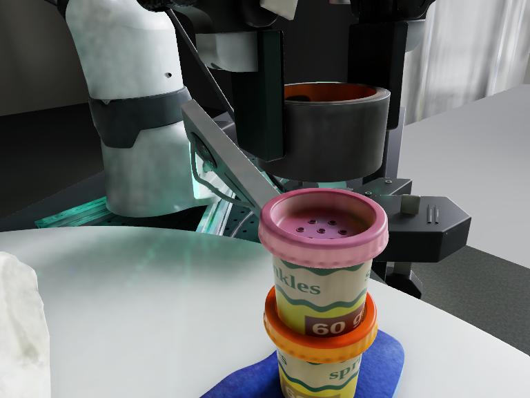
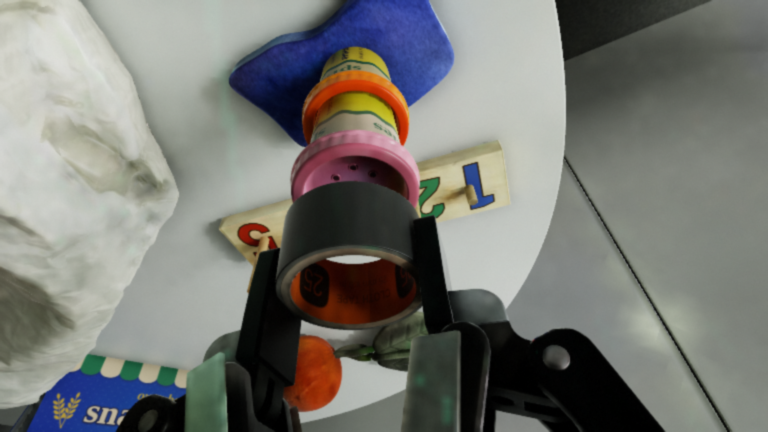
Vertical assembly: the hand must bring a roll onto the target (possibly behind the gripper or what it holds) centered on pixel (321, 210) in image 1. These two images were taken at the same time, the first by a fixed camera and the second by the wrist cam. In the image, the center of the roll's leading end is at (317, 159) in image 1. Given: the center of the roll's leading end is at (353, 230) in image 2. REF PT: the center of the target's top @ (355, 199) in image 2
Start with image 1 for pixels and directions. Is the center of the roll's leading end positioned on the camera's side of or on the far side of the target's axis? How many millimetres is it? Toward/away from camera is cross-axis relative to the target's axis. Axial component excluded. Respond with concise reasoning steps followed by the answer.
Image 1: leading end at (317, 159), target at (321, 210)
Image 2: leading end at (353, 230), target at (355, 199)
Let g be the gap along the axis, d the offset away from image 1's camera, and s the offset to the right in image 1
s ≈ -1.5 mm
In image 1 it looks 19.4 mm out along the axis: 0.89 g + 0.45 d = 19.4
In image 2 it looks 10.8 mm out along the axis: 0.67 g - 0.7 d + 0.24 s = 10.8
Solving: g = 20.1 mm, d = 3.3 mm
So: Far side, 3.3 mm
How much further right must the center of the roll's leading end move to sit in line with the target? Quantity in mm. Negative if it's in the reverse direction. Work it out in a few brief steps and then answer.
Leading end at (317, 159), target at (321, 210)
Gap along the axis ≈ 20.1 mm
Pushed straight on, it lands at (317, 207)
Its miss has a component of 3.8 px left
Scale that way ≈ 2.53 px/mm
Offset = 3.8 / 2.53 = 1.5 mm
So: 1.5
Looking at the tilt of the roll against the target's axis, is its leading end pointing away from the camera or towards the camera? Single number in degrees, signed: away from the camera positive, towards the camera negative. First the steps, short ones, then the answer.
If it were straight, the roll would be seen about 71° from end-on
It's seen about 70° from end-on
Its tail end leans 71 - 70 = 1° towards the camera, so its leading end points away from the camera
So: 1
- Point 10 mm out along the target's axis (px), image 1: (321, 187)
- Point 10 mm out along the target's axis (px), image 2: (354, 217)
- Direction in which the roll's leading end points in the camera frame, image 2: [-0.05, -0.72, 0.69]
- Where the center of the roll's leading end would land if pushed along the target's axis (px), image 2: (354, 192)
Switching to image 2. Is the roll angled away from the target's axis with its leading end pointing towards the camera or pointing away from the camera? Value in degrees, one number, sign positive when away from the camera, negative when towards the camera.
-1
